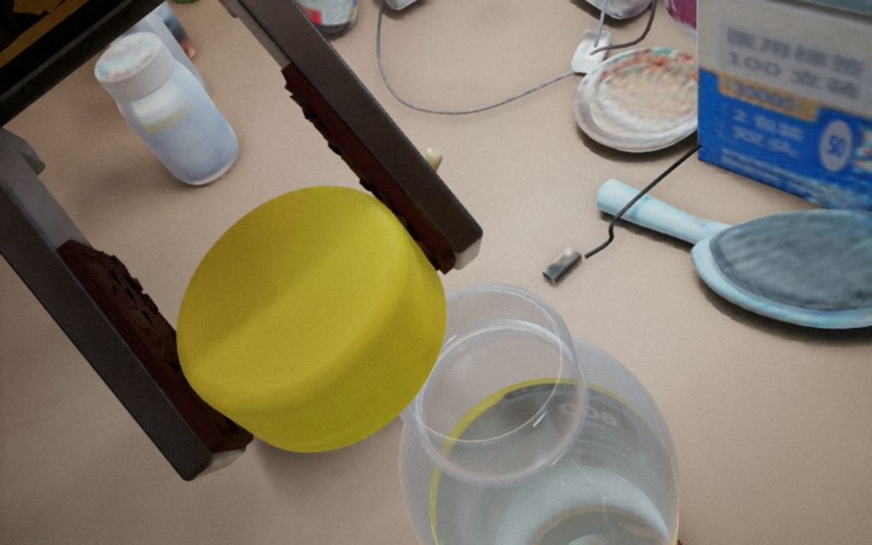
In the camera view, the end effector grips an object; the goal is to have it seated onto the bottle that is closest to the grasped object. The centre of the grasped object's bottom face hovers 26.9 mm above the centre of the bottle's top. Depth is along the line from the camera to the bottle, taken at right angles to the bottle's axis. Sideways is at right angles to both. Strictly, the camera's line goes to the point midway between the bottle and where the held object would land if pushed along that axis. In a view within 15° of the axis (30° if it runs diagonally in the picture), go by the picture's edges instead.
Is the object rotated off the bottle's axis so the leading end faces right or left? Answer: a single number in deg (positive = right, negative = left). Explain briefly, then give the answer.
Leading end at [335, 335]
10 mm back along its center line: [304, 307]
If it were straight, that would be at [309, 305]
The difference has a component of 5.4 px left
At about 6.47 px/mm, that's 5.4 / 6.47 = 0.8 mm
Its top leans asin(0.8 / 10) = 5° that way, so its leading end points right
Answer: 5
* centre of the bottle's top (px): [478, 362]
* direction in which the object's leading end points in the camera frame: [0.37, 0.51, 0.78]
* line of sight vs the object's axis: 41 degrees
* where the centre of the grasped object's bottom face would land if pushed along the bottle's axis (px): [389, 401]
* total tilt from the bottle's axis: 5 degrees
